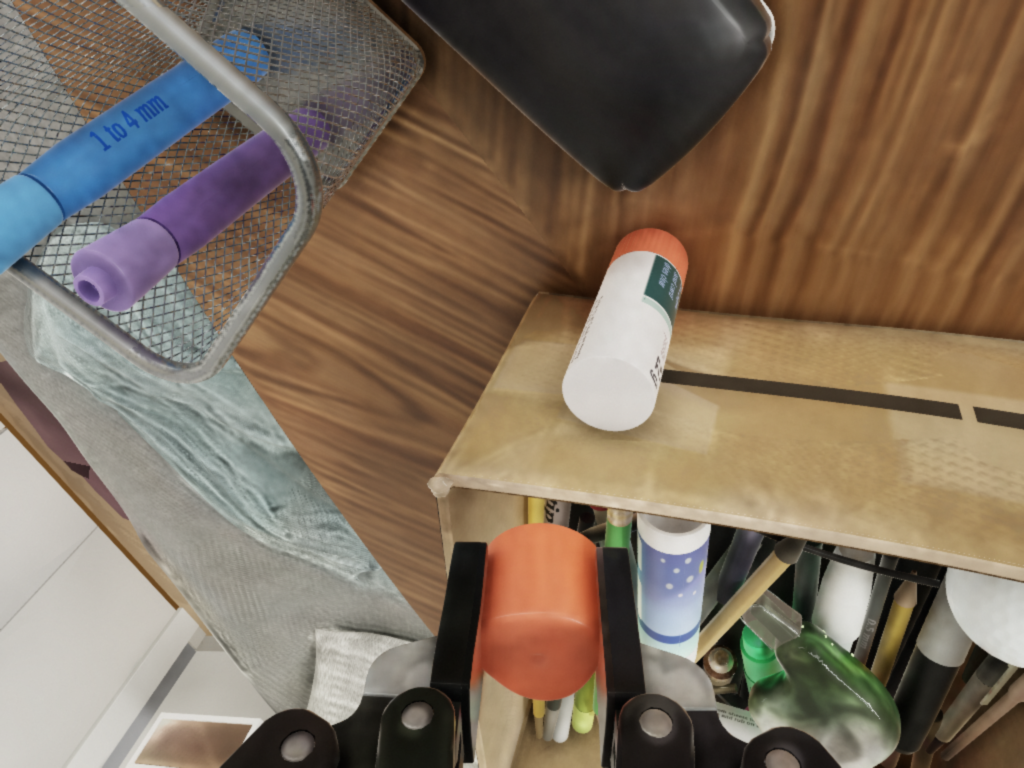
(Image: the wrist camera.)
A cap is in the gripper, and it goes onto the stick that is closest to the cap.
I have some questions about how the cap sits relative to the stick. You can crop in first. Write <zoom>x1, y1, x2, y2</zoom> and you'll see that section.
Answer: <zoom>240, 250, 700, 710</zoom>
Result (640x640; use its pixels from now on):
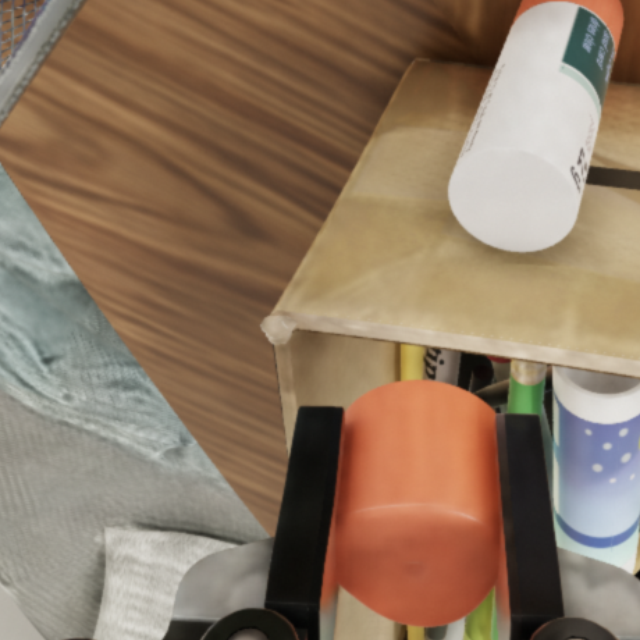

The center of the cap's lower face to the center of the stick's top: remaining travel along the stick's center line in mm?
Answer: 57.7 mm

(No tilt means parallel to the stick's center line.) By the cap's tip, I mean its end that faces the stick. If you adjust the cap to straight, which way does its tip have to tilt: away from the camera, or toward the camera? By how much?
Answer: Toward the camera, 8 degrees

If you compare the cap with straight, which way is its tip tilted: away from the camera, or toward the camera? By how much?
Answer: Away from the camera, 8 degrees

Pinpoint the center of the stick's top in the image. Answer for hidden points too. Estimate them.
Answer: [511, 202]

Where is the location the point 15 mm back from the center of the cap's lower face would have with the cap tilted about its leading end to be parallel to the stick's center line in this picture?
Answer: [396, 519]

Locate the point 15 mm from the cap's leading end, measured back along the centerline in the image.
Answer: [417, 516]

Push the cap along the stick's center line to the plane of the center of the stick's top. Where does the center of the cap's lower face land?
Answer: [494, 223]

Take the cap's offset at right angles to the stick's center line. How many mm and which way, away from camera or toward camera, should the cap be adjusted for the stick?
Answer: 6.8 mm toward the camera.

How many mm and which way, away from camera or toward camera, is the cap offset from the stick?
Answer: 6.8 mm away from the camera.

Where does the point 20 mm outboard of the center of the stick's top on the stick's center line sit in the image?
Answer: [490, 267]

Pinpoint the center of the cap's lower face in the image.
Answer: [421, 443]

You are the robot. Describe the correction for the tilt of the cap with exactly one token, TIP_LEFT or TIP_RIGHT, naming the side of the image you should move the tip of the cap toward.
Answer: TIP_RIGHT

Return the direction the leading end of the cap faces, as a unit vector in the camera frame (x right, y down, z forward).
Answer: [0.08, -0.53, 0.85]
